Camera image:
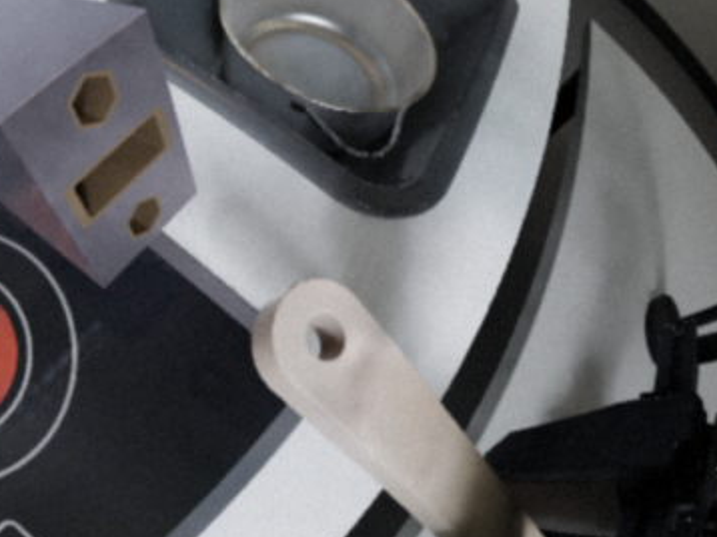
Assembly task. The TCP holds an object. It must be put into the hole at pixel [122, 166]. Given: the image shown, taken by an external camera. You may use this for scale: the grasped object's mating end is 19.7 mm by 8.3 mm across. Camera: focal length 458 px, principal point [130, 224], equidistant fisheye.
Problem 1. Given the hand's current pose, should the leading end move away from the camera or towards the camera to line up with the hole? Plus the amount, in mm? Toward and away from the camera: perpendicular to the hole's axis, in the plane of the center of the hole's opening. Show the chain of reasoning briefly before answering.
Leading end at [273, 300], hole at [122, 166]
Gap along the axis ≈ 32.8 mm
Pushed straight in, it lands at [134, 212]
Its miss has a component of 33.0 px away from the camera
Scale that way ≈ 3.28 px/mm
Offset = 33.0 / 3.28 = 10.1 mm
Final answer: towards, 10.1 mm

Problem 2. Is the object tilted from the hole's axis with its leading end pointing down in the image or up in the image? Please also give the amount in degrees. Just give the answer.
up, 14°

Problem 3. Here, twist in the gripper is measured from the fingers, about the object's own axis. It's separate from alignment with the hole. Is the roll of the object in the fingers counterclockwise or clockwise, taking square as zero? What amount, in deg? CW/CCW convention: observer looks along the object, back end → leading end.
clockwise, 3°

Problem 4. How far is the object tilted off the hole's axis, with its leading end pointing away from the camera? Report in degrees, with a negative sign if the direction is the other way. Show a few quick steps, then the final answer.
If it were straight, the object would be seen about 75° from end-on
It's seen about 99° from end-on
Its back end leans 99 - 75 = 24° away from the camera, so its leading end points towards the camera
Final answer: -24

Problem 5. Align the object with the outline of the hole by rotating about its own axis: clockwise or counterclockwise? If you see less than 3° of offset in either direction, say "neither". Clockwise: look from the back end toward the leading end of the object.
counterclockwise
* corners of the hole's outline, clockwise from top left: [73, 187], [154, 113], [165, 148], [91, 219]
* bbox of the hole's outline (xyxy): [73, 113, 165, 219]
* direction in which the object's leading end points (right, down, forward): [-0.69, -0.70, 0.18]
